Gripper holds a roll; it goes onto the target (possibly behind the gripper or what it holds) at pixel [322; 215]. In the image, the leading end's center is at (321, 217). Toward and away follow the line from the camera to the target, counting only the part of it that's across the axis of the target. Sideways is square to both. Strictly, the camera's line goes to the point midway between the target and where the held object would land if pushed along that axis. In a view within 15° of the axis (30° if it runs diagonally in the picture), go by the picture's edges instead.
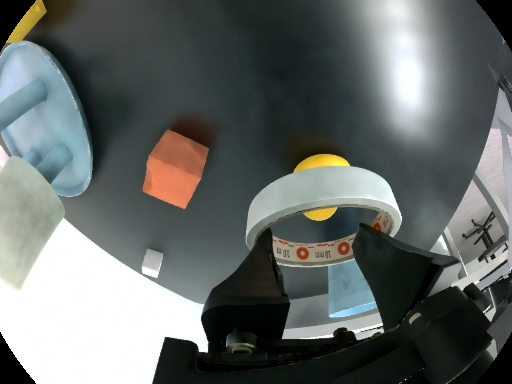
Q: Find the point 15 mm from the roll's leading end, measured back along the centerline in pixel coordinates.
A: (324, 239)
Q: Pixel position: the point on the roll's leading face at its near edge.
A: (307, 166)
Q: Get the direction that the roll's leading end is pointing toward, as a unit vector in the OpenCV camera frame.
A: [0.06, -0.78, 0.62]
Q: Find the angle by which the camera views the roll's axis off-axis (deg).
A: 59.8 deg
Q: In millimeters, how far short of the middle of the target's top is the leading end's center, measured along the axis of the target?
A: 5.8 mm
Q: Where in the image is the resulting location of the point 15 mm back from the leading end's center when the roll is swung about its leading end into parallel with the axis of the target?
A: (326, 238)
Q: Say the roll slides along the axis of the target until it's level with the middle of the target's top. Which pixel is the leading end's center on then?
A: (320, 210)
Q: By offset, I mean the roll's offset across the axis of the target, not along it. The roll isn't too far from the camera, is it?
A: No, it isn't.
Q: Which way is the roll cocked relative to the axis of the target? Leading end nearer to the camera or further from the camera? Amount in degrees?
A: nearer, 4.8 deg
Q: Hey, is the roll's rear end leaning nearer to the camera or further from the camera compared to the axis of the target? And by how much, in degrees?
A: further, 4.8 deg
